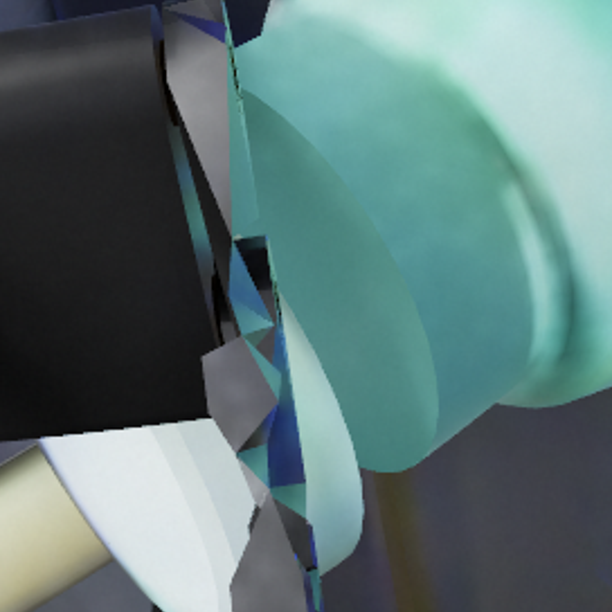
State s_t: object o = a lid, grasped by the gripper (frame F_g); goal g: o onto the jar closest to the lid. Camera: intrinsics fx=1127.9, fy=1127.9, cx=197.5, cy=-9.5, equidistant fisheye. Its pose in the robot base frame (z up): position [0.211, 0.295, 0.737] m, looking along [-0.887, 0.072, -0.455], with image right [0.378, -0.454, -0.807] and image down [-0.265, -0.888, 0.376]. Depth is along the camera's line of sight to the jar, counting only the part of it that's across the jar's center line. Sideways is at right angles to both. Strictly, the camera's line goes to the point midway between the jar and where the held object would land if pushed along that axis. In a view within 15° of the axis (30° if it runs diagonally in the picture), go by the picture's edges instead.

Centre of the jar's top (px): x=275, y=282
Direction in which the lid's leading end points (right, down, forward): [0.82, -0.34, 0.46]
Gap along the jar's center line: 11.2 mm
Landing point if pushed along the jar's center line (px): x=267, y=320
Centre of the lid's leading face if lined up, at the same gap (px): x=207, y=324
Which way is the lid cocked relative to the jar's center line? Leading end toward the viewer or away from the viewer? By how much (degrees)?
1° away
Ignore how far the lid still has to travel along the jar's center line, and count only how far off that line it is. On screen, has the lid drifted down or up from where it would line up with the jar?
Down
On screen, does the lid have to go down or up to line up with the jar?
Up
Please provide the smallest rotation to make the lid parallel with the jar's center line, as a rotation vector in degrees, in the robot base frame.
[2, -1, 0]
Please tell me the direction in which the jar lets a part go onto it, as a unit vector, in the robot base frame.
[0.00, 0.00, -1.00]
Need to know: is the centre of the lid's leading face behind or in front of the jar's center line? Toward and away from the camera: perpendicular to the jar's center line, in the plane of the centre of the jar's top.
Behind
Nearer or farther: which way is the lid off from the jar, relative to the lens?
Farther
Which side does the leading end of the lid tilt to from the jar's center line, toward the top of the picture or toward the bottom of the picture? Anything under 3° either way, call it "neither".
neither
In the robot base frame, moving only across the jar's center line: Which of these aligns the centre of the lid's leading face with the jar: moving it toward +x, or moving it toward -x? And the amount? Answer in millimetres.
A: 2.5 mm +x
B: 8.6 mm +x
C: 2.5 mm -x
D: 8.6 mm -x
B
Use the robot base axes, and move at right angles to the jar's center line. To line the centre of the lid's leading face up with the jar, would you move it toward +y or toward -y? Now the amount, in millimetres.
5.7 mm +y
